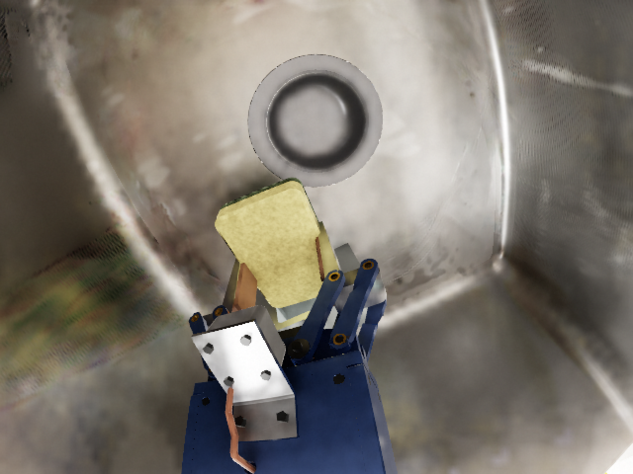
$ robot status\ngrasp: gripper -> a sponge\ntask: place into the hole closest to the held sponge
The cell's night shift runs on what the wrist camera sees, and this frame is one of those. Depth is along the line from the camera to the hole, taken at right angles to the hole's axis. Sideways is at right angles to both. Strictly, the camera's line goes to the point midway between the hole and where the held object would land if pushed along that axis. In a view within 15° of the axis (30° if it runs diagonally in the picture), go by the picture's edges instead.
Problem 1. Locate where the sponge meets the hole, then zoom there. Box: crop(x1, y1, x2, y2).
crop(220, 150, 420, 350)
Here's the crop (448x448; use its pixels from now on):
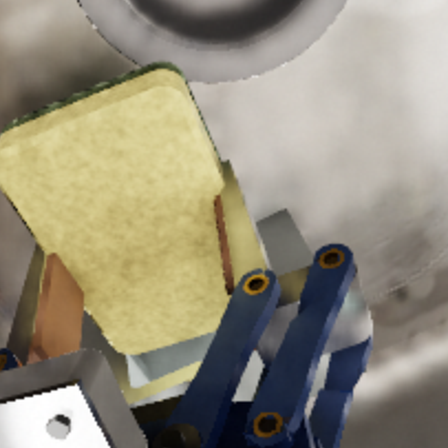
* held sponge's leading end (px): (196, 318)
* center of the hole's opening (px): (205, 334)
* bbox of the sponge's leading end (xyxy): [127, 277, 273, 359]
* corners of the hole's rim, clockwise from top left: (125, 347), (276, 279), (293, 318), (131, 390)
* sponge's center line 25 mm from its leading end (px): (170, 274)
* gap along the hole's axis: 3 mm
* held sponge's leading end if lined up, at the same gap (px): (201, 328)
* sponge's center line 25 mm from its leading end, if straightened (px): (168, 272)
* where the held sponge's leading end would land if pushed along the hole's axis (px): (200, 324)
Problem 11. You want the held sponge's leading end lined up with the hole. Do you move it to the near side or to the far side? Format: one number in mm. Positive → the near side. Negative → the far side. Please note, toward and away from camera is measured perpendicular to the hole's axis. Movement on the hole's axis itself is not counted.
6
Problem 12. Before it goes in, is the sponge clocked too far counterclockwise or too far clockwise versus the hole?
clockwise
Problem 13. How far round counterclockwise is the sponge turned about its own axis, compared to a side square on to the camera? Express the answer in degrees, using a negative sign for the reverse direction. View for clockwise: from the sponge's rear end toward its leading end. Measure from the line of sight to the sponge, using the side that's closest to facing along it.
-18
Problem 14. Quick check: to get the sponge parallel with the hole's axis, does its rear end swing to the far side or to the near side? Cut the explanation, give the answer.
far side
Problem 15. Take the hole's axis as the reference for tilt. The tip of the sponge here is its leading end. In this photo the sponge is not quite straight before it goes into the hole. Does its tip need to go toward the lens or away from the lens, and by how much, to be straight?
Toward the lens, 4°
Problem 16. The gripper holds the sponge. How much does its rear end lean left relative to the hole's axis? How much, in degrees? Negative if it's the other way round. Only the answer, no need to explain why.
-1
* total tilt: 4°
